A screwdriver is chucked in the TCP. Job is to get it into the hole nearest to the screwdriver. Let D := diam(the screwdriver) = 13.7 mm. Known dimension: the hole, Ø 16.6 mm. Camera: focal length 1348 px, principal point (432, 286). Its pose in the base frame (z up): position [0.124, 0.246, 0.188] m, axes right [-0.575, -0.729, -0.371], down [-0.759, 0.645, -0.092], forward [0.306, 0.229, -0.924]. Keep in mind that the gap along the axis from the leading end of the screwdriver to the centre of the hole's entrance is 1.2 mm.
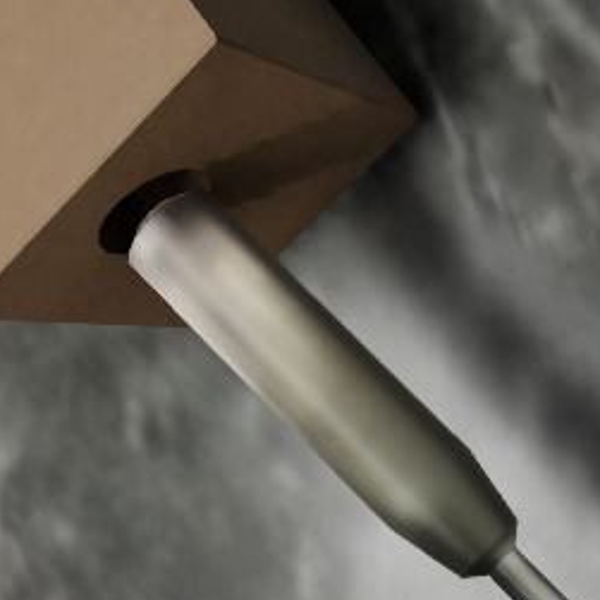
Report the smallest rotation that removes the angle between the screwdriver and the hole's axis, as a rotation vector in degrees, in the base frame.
[0, 7, -7]

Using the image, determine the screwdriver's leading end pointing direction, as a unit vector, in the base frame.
[0.98, 0.13, 0.13]

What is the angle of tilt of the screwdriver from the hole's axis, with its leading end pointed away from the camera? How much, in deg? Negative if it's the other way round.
-4

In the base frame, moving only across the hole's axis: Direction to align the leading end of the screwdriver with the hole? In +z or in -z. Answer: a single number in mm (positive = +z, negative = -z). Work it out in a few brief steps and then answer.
Move right ≈ 0.0 mm, along [0.00, -0.93, -0.38]
Move away from the camera ≈ 0.0 mm, along [0.00, 0.38, -0.93]
z: 0.0 × -0.38 + 0.0 × -0.93 = 0.0 mm
So: 0.0

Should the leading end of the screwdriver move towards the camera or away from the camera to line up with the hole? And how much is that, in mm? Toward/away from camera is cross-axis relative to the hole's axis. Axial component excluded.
0.0 mm

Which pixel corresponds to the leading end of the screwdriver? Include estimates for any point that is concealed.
(159, 218)

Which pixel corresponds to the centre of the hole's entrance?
(155, 212)

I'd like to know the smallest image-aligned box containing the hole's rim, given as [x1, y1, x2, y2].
[98, 168, 210, 254]

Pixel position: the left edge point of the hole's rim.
(100, 248)

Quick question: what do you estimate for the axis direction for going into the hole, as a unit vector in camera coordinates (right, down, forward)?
[-0.58, -0.76, 0.31]

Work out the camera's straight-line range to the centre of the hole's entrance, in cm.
18.1 cm

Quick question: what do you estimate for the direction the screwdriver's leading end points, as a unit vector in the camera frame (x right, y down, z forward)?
[-0.71, -0.68, 0.21]

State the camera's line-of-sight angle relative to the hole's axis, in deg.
63°

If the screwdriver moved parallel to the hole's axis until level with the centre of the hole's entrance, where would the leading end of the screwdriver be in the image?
(155, 212)

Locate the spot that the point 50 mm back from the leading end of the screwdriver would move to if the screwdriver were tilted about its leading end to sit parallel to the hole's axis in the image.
(374, 528)

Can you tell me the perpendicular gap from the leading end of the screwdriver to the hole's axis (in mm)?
0.0 mm
